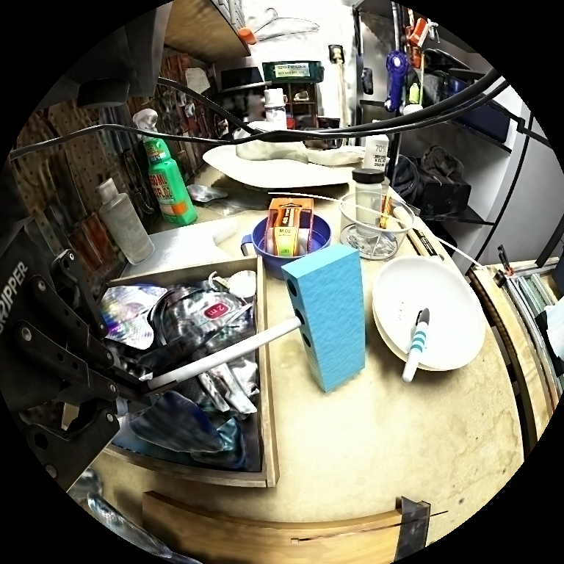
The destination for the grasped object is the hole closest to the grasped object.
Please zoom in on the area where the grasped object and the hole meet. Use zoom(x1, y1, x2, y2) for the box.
zoom(240, 270, 340, 370)
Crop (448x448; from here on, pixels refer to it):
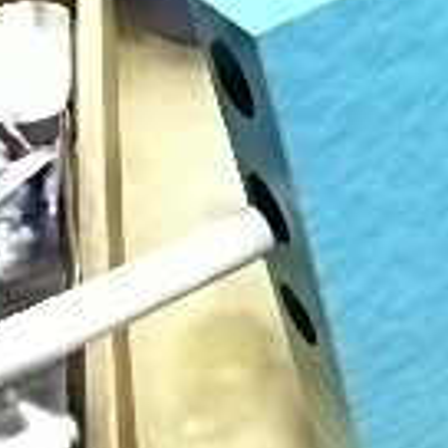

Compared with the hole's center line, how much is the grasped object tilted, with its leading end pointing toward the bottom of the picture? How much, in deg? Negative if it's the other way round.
0

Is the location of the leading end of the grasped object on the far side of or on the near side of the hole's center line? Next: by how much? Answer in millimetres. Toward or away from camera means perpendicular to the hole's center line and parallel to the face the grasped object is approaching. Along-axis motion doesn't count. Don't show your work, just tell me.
far side, 2.7 mm

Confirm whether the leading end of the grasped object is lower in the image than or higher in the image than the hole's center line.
lower

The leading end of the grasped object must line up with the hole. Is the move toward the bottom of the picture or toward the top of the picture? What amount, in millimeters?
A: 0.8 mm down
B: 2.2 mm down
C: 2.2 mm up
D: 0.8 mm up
C

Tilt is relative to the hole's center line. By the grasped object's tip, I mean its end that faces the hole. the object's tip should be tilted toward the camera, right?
yes

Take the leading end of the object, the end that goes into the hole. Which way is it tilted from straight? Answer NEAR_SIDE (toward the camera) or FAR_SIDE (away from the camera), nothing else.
FAR_SIDE
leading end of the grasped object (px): [260, 228]
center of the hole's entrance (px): [268, 208]
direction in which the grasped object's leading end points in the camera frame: [0.86, -0.36, 0.35]
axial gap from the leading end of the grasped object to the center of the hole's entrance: 1.9 mm
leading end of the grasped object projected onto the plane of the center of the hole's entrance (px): [271, 223]
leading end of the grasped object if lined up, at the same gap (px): [257, 213]
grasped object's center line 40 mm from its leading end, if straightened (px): [28, 341]
